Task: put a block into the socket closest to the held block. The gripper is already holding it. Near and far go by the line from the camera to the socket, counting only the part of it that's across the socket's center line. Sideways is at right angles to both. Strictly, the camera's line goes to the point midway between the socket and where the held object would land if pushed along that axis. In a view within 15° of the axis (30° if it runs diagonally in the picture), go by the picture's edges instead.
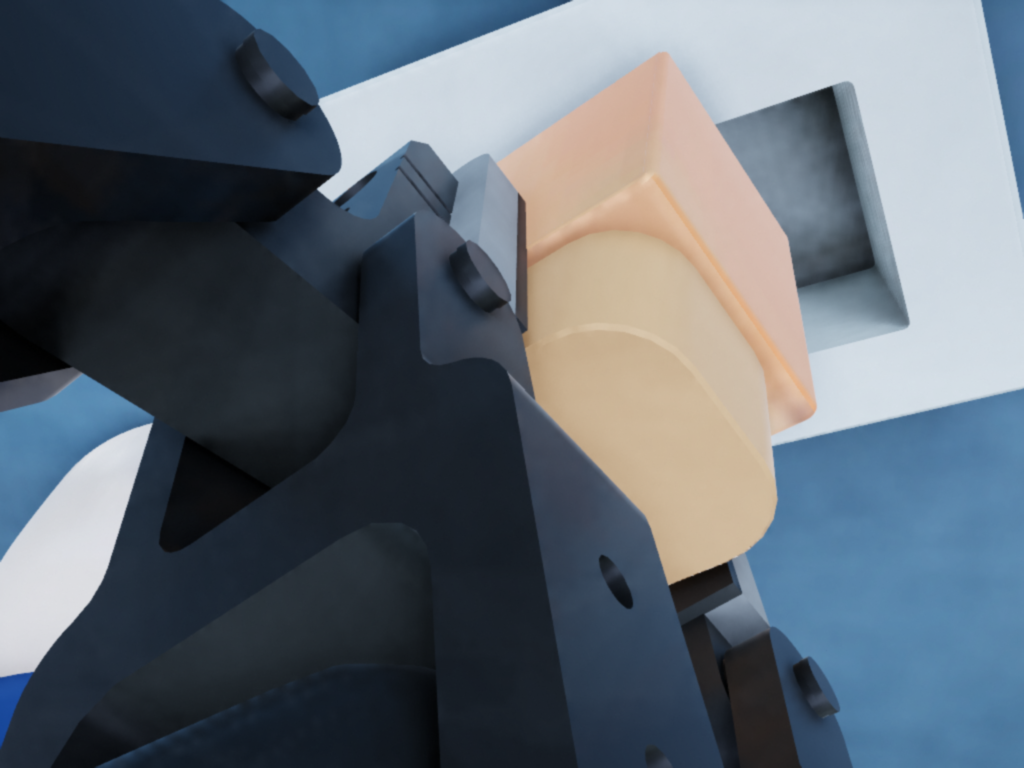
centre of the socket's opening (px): (646, 277)
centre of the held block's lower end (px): (535, 268)
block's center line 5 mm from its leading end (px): (530, 285)
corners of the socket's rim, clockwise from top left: (398, 229), (852, 78), (911, 327), (479, 437)
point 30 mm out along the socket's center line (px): (628, 343)
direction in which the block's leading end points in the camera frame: [0.15, -0.56, 0.82]
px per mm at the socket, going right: 6.9
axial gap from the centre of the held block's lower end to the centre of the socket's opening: 8.1 mm
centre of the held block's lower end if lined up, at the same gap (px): (642, 292)
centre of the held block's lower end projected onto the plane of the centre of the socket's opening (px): (544, 254)
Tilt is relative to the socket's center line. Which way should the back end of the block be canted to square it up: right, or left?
It should be canted left.
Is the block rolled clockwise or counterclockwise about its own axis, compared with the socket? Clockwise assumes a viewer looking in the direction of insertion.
counterclockwise
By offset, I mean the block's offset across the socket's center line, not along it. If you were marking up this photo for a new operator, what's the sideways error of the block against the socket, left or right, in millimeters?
Left, 14.9 mm
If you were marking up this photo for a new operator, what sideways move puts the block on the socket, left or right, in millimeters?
Right, 14.9 mm
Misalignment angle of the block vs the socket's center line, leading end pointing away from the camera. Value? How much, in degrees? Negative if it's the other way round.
-11
